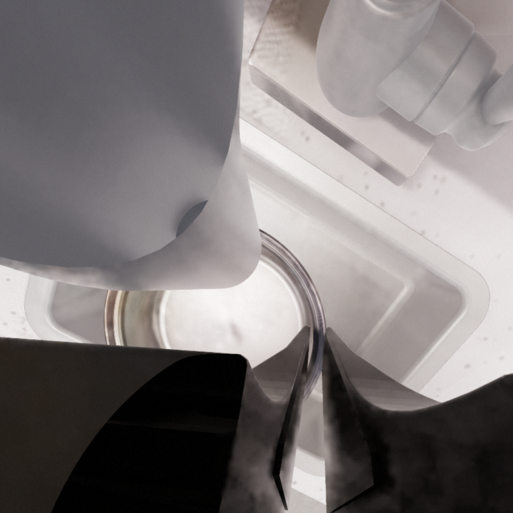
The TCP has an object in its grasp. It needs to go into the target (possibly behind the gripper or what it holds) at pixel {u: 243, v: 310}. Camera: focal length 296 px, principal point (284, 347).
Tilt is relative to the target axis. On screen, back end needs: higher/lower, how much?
Lower, 8°
